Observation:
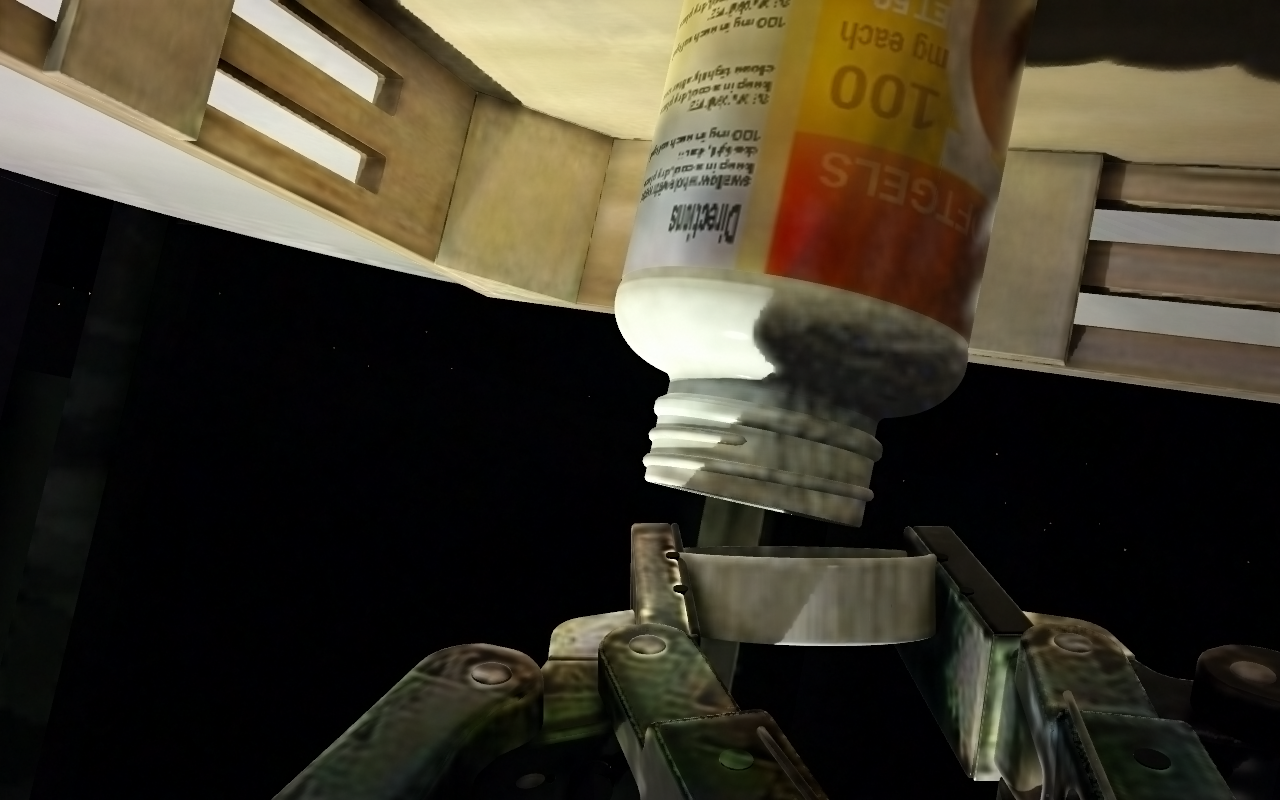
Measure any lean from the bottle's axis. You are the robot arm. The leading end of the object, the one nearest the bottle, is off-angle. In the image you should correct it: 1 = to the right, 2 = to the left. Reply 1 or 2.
1

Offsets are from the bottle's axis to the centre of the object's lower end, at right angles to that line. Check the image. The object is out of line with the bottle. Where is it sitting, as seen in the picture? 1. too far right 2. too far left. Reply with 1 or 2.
1

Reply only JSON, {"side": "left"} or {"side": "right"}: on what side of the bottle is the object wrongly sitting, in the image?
{"side": "right"}

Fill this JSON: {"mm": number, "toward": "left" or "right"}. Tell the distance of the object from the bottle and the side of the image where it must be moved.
{"mm": 8.7, "toward": "left"}
